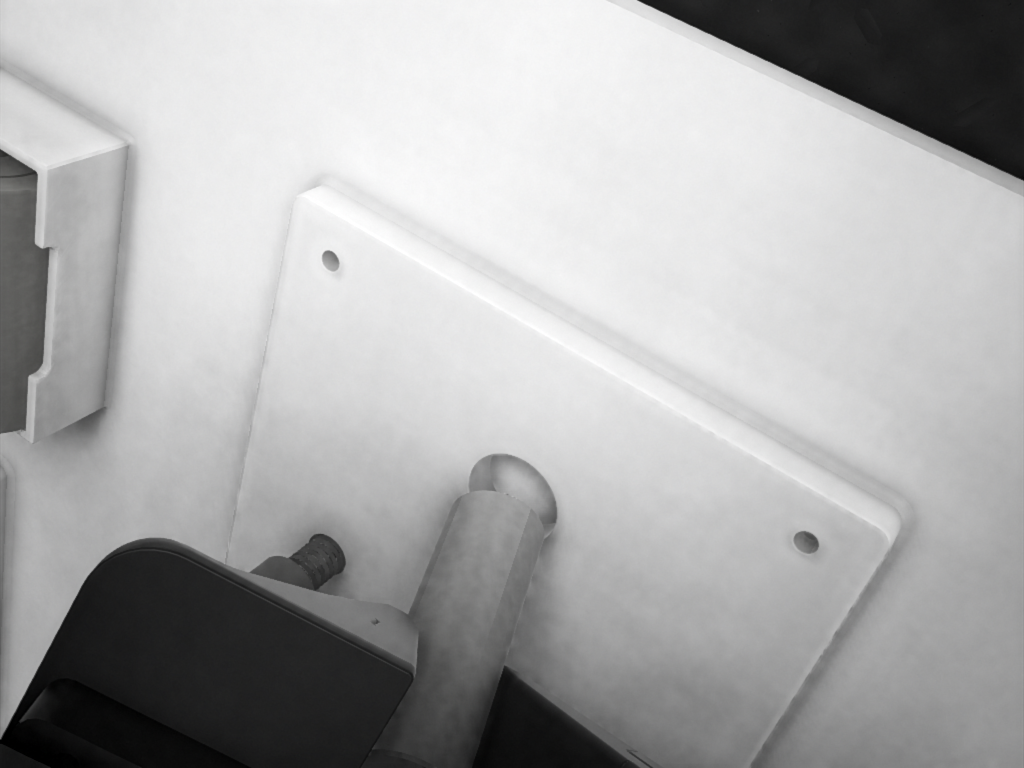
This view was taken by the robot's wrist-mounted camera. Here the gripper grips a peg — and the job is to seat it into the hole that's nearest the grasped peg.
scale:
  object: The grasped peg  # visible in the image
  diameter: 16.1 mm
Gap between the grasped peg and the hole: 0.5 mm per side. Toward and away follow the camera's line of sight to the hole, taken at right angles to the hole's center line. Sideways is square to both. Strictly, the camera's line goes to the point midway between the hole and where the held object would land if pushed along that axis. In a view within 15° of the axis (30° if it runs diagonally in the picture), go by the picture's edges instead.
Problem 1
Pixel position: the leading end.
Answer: [497, 523]
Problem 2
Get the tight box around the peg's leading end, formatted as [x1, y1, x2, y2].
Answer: [450, 488, 545, 556]
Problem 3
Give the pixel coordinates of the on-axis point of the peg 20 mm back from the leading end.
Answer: [463, 618]
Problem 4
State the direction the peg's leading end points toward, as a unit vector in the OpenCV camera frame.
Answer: [0.25, -0.64, 0.73]
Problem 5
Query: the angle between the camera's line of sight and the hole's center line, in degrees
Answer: 43
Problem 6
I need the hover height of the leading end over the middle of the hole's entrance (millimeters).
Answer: 7
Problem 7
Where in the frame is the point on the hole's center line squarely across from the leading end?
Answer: [489, 520]
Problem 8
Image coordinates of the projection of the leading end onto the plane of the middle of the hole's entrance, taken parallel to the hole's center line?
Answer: [519, 502]
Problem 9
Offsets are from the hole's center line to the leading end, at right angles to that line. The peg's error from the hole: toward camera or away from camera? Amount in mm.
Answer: Toward camera, 1 mm.
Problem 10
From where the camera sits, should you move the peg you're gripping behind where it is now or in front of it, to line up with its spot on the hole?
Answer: Behind
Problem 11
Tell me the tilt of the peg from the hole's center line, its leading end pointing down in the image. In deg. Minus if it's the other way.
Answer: -20
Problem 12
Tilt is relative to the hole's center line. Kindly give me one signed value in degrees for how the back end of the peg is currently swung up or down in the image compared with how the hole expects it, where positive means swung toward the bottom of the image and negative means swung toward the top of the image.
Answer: +20°
